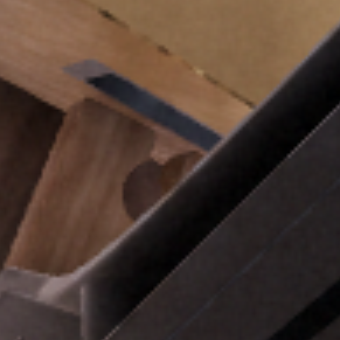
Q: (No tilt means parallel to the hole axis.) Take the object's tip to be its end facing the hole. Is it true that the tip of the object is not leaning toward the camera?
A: Yes
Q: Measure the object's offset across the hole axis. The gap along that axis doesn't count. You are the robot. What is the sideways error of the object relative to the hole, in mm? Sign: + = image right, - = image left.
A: -3 mm
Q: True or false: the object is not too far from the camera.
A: False
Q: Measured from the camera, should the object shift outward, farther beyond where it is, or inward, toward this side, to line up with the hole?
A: Inward
